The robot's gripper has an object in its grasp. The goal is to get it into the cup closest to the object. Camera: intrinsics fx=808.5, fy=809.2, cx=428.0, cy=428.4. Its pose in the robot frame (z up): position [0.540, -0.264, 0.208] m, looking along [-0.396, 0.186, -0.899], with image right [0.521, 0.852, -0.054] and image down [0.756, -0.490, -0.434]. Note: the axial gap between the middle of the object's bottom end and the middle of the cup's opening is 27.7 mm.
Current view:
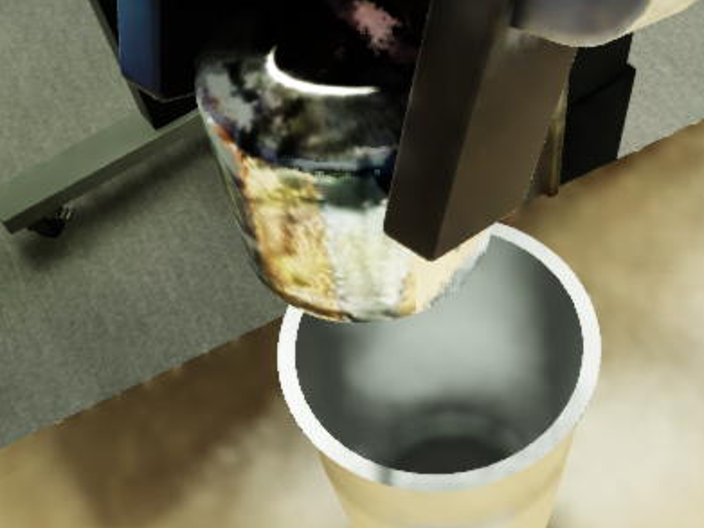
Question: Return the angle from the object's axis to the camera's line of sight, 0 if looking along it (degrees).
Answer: 43
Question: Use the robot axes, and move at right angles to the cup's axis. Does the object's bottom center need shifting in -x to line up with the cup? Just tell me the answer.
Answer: no
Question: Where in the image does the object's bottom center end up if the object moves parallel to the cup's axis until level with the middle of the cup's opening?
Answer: (385, 323)
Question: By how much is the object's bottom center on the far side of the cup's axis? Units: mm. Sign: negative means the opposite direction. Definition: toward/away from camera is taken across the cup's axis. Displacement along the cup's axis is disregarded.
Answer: 5.5
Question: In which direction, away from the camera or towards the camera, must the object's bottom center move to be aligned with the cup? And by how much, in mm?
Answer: 5.5 mm towards
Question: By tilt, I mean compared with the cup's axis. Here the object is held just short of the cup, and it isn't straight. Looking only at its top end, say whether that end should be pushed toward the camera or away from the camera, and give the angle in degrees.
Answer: Toward the camera, 2°
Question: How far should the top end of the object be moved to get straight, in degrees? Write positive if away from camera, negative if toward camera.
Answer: -2°
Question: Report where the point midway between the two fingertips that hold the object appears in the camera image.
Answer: (324, 153)
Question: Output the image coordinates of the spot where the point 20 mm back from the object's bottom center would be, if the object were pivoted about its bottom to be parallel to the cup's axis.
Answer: (348, 120)
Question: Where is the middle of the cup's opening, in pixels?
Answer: (437, 342)
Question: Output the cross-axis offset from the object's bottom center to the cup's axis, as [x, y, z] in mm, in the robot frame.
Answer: [8.7, 5.8, 0.0]
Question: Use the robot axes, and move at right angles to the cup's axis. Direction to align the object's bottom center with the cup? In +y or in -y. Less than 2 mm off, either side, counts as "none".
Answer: +y
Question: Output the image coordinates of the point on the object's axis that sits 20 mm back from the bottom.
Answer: (355, 115)
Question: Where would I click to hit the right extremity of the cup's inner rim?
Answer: (580, 323)
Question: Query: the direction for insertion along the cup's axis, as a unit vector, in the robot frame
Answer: [0.00, 0.00, -1.00]
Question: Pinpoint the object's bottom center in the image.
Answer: (366, 223)
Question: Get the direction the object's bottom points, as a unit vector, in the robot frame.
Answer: [0.01, -0.06, -1.00]
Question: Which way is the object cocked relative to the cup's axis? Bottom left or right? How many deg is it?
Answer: 3° left
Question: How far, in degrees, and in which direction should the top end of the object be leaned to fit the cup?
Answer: 3° to the left
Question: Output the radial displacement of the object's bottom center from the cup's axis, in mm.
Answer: 10.5
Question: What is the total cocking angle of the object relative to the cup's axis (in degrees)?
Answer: 3
